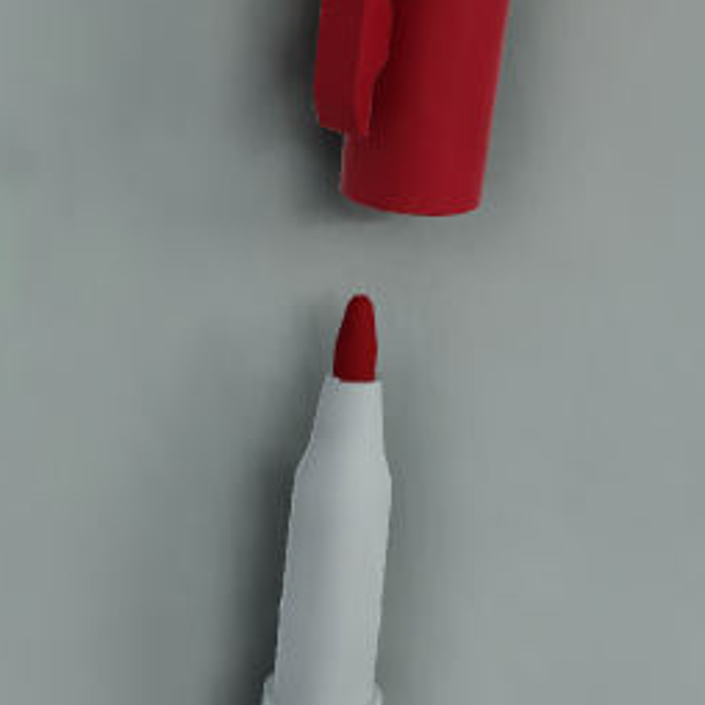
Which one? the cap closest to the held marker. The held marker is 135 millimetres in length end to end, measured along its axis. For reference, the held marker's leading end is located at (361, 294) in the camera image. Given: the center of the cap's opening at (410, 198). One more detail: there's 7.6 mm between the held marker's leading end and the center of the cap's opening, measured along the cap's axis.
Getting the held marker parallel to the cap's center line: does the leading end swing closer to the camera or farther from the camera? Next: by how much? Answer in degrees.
closer, 1°
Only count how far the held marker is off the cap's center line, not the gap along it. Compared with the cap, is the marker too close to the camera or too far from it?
Too close
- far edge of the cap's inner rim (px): (410, 184)
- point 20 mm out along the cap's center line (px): (383, 438)
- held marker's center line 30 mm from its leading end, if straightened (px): (327, 633)
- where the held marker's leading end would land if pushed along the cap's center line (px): (370, 199)
